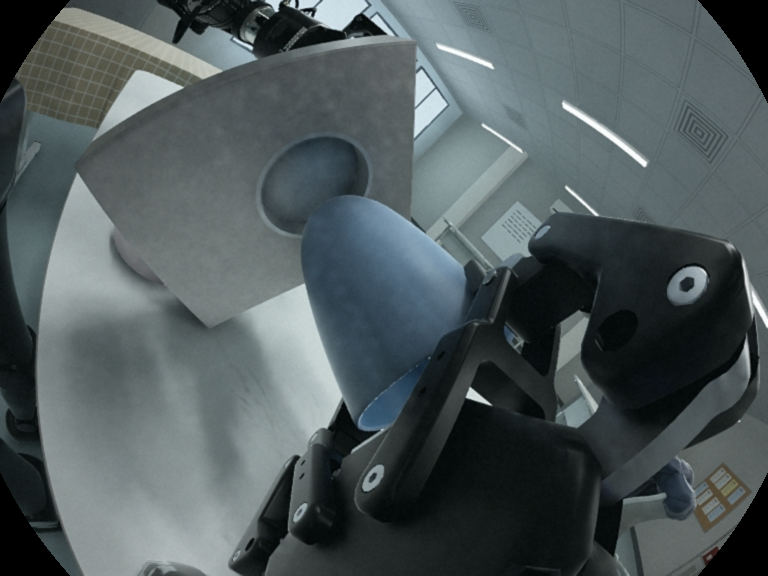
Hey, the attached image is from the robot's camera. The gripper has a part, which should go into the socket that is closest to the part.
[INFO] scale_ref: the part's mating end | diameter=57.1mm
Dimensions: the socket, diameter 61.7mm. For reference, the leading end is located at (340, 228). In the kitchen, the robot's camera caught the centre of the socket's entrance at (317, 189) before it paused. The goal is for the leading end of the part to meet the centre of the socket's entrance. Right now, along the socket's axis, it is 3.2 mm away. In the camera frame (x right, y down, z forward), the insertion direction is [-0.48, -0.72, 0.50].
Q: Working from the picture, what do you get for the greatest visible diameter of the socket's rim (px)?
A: 115
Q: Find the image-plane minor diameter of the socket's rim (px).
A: 90
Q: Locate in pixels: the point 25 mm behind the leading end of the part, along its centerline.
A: (356, 253)
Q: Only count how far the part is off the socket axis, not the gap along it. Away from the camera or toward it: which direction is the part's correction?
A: Toward the camera.
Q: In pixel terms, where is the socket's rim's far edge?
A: (338, 223)
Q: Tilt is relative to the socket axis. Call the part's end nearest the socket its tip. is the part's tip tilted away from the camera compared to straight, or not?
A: yes
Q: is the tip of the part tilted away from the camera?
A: yes
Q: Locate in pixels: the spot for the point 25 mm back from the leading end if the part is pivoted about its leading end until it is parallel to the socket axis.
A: (357, 255)
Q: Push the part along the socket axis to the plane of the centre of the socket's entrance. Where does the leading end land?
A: (338, 225)
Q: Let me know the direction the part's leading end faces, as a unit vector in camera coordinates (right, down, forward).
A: [-0.46, -0.68, 0.57]
